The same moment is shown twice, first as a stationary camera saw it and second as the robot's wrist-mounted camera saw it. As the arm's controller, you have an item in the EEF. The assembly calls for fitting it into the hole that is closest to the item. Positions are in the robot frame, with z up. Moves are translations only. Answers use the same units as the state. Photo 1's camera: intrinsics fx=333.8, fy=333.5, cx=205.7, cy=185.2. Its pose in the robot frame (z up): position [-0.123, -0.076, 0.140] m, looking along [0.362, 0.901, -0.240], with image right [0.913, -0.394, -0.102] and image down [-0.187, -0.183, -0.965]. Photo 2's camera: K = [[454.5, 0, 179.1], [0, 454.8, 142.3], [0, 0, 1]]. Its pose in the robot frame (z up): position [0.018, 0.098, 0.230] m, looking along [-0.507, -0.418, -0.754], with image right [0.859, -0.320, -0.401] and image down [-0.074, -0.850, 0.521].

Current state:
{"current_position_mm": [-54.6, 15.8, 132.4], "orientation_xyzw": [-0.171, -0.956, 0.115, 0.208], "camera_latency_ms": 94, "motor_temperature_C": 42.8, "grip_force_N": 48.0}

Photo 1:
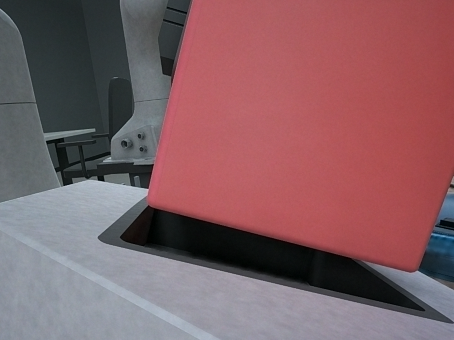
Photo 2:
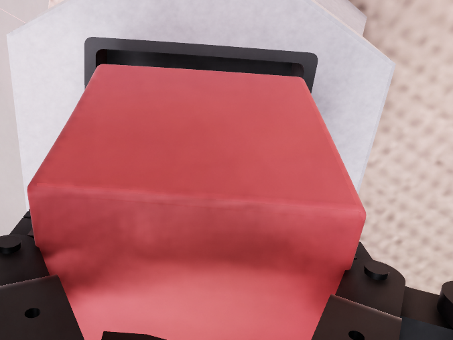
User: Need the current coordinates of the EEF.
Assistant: [-54.6, 15.8, 132.4]

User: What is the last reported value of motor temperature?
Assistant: 42.8 C
